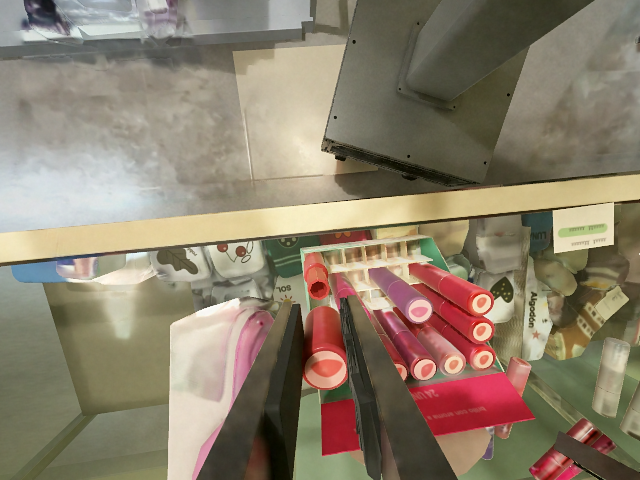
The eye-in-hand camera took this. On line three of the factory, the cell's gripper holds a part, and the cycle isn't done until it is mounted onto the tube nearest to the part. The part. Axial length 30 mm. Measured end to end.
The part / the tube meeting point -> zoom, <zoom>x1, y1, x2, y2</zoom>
<zoom>240, 240, 390, 390</zoom>
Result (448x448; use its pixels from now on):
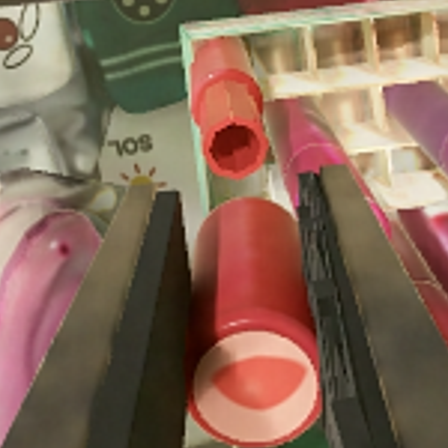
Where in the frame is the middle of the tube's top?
(235, 147)
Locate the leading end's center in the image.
(249, 246)
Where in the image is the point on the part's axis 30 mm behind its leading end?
(255, 386)
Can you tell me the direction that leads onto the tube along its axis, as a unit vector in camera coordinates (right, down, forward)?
[-0.07, -0.15, 0.99]
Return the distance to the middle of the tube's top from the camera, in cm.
13.4 cm
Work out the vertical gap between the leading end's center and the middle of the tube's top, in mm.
26.4 mm
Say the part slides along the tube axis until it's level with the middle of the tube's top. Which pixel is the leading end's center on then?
(237, 177)
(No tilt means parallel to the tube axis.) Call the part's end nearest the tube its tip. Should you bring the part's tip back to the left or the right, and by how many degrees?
The left, 4°
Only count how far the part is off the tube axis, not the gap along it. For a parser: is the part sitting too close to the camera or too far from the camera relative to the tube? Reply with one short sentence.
It is too far from the camera.
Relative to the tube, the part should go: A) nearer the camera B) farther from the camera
A
